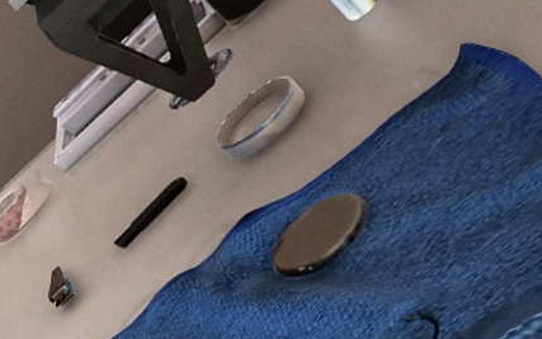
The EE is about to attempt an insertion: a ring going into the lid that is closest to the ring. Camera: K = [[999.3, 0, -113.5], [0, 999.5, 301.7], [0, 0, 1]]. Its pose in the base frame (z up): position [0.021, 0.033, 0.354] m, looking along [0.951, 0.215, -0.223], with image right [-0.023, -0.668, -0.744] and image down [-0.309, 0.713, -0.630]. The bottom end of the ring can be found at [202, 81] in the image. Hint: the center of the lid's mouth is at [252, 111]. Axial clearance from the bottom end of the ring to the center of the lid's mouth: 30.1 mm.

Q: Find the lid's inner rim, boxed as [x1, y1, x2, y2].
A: [217, 78, 289, 145]
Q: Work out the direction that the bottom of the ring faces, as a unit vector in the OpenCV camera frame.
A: [0.75, 0.64, 0.17]
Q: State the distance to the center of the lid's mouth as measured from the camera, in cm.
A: 54.9 cm
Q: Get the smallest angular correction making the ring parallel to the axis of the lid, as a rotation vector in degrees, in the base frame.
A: [1, -3, 0]
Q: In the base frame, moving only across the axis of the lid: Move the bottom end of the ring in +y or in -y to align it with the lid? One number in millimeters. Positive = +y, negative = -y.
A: -7
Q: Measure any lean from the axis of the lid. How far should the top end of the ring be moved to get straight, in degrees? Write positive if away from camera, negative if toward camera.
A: -3.1°
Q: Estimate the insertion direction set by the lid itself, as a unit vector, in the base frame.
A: [0.00, 0.00, -1.00]
